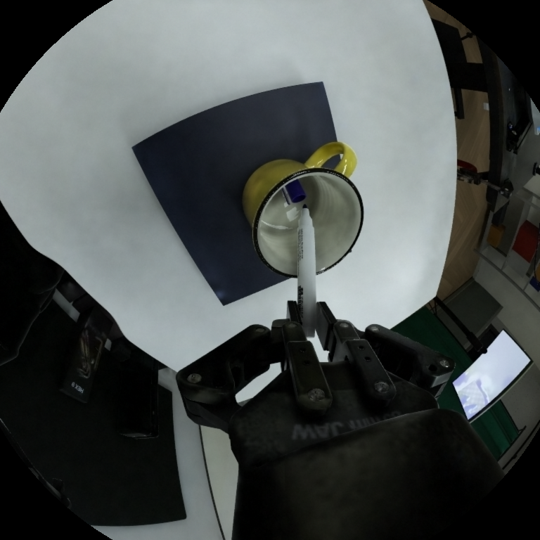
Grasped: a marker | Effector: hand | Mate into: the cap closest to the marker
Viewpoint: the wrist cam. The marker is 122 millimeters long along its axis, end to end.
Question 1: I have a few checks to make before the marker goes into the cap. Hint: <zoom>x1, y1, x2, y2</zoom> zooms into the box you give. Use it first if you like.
<zoom>250, 160, 350, 260</zoom>
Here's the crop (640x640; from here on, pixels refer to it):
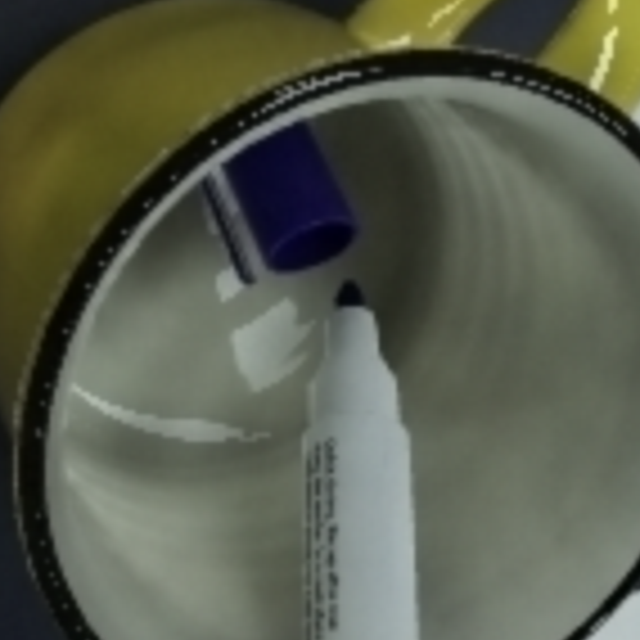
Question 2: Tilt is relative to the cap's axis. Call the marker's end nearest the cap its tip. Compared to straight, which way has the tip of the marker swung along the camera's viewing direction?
Away from the camera
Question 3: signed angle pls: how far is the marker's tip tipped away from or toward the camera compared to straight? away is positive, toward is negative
+19°
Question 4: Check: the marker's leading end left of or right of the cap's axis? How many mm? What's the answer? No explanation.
Right, 3 mm
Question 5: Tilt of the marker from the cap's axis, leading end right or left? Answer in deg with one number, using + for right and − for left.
17
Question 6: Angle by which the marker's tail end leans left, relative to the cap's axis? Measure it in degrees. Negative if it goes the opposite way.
17
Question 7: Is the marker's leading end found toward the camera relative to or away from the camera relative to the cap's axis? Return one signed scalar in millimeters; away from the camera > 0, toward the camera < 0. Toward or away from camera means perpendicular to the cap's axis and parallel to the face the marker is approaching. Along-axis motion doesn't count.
5
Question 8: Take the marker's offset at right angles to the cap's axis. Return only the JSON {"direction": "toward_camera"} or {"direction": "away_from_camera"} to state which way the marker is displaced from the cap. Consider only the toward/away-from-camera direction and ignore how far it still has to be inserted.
{"direction": "away_from_camera"}
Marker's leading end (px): [349, 281]
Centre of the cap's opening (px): [313, 246]
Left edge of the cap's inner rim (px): [272, 265]
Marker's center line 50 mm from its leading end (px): [359, 578]
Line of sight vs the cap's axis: 66°
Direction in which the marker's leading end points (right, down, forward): [0.05, -0.93, 0.37]
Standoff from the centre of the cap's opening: 6 mm
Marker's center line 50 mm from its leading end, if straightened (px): [481, 586]
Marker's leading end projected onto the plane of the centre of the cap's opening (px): [334, 250]
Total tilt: 26°
